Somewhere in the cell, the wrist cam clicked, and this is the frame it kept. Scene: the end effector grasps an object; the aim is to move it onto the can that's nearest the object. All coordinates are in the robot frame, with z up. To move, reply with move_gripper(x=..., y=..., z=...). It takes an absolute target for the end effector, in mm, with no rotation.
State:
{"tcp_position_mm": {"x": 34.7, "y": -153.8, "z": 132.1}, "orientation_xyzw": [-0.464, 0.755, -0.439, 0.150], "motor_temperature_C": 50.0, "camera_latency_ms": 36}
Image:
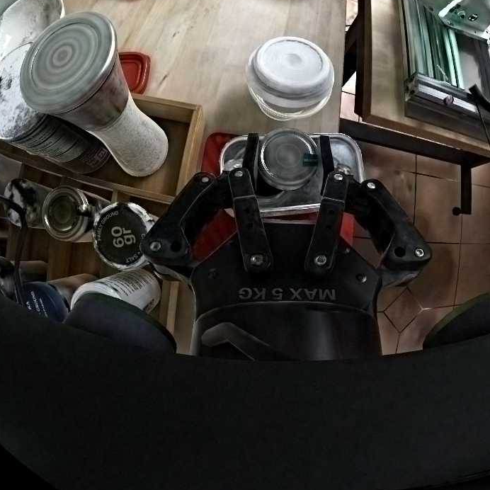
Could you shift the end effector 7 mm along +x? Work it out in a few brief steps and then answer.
Now at {"x": 34.7, "y": -153.8, "z": 132.1}
Move by {"x": 7.0, "y": 0.0, "z": 0.0}
x: 34.7 + 7.0 = 41.7
y: -153.8 + 0.0 = -153.8
z: 132.1 + 0.0 = 132.1
Final answer: move_gripper(x=41.7, y=-153.8, z=132.1)
